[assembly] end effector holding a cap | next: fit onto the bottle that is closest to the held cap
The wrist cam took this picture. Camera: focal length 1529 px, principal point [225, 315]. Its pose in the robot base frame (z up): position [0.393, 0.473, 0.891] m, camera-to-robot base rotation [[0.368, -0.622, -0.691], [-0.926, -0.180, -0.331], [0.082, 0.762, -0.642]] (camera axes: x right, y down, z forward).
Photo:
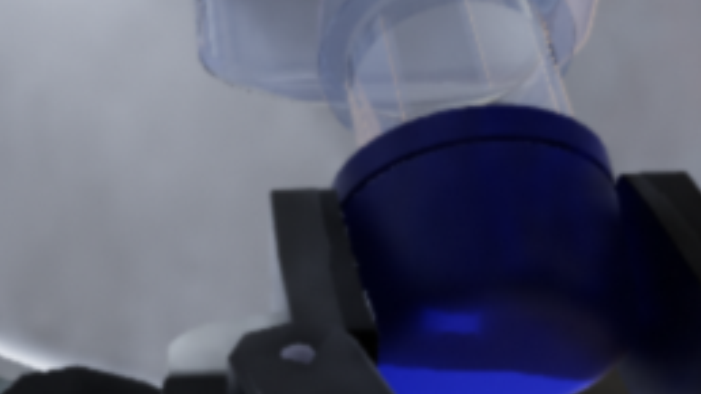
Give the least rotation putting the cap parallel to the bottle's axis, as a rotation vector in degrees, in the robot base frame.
[-2, 10, 0]
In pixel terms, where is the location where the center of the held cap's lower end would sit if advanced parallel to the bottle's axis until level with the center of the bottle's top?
[459, 158]
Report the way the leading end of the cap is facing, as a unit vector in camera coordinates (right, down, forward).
[-0.06, -0.86, 0.50]
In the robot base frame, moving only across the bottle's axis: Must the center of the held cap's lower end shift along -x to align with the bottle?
Yes
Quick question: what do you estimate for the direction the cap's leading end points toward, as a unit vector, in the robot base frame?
[0.17, 0.04, -0.98]
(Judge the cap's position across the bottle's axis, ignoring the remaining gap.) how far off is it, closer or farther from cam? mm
closer, 3.0 mm
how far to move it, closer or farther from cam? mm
farther, 3.0 mm
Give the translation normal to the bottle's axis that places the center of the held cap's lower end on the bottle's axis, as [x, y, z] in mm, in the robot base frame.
[-1.4, -3.1, 0.0]
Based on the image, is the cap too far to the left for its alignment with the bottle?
Yes
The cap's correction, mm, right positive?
1.5 mm
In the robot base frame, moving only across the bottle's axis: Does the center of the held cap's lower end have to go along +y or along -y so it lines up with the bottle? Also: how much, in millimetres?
-y, 3.1 mm
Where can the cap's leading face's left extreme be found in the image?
[331, 219]
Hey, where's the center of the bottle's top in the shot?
[477, 172]
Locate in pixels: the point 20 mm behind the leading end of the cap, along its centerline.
[493, 346]
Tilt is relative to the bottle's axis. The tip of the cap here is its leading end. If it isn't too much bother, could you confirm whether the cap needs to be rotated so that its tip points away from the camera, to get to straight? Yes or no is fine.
Yes
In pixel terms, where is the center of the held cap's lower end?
[468, 191]
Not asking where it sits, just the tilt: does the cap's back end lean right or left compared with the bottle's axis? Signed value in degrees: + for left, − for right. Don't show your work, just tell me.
4
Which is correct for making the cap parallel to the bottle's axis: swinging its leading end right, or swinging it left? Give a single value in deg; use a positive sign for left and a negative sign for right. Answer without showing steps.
4
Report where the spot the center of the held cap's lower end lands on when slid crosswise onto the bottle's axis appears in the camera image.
[485, 205]
